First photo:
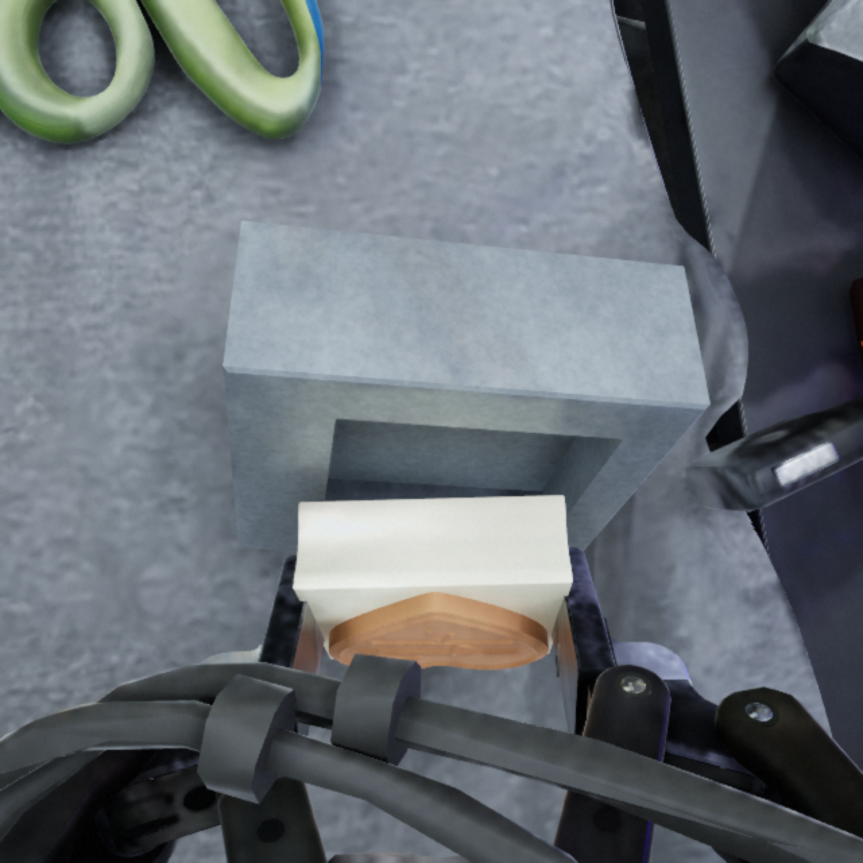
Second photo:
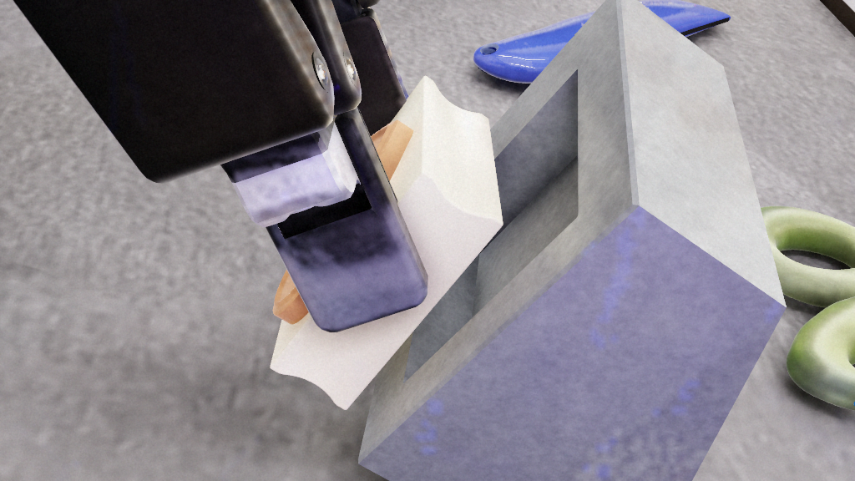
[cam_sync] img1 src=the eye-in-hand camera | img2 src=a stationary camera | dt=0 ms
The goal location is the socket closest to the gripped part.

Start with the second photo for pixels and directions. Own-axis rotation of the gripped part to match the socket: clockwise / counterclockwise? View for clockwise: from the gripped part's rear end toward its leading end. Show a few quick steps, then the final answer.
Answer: Across its leading end, its midline runs from (355, 338) to (496, 165)
Matched to the socket, that would run from (357, 324) to (496, 177)
So it's rolled about 11° counterclockwise
Final answer: Clockwise

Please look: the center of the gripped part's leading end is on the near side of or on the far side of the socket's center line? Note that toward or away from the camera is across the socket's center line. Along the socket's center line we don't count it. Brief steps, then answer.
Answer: The second photo: leading end at (422, 256), socket at (493, 221)
The first photo: leading end at (435, 546), socket at (456, 490)
Let g be the gap along the axis, d the offset away from the second photo's camera, and s the offset downward in the second photo
s ≈ 13.8 mm
In the second photo it looks 8.4 mm out along the axis: 0.95 g + 0.31 d - 0.01 s = 8.4
In the first photo it looks -4.9 mm across the axis (right is positive): -0.92 d + 0.39 s = -4.9
Solving: g = 5.3 mm, d = 11.2 mm
Final answer: Far side

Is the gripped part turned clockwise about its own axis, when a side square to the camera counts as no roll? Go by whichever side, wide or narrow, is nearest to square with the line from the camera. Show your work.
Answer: Across its leading end, its midline runs from (355, 338) to (496, 165)
Square to the camera, that would run from (357, 359) to (486, 153)
So it's rolled about 25° clockwise
Final answer: Yes
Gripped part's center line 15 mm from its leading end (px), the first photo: (436, 613)
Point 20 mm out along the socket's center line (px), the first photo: (458, 584)
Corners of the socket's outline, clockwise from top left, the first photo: (335, 418), (623, 439), (545, 543), (320, 531)
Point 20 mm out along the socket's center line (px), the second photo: (410, 167)
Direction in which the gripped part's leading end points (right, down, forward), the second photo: [0.81, 0.51, 0.27]
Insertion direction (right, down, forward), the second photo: [0.82, 0.51, 0.27]
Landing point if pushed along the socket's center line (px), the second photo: (443, 269)
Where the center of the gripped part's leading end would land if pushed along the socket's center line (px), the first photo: (434, 523)

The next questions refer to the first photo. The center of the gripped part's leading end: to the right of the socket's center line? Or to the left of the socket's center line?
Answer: Left

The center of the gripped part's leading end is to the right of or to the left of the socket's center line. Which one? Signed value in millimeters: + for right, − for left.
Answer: -4.7

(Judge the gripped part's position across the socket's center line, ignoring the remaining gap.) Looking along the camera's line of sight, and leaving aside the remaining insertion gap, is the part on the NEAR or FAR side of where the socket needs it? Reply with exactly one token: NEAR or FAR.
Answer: FAR

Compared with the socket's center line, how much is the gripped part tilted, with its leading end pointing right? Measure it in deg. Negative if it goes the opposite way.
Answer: 0

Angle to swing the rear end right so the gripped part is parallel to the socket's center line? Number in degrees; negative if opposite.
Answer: 0
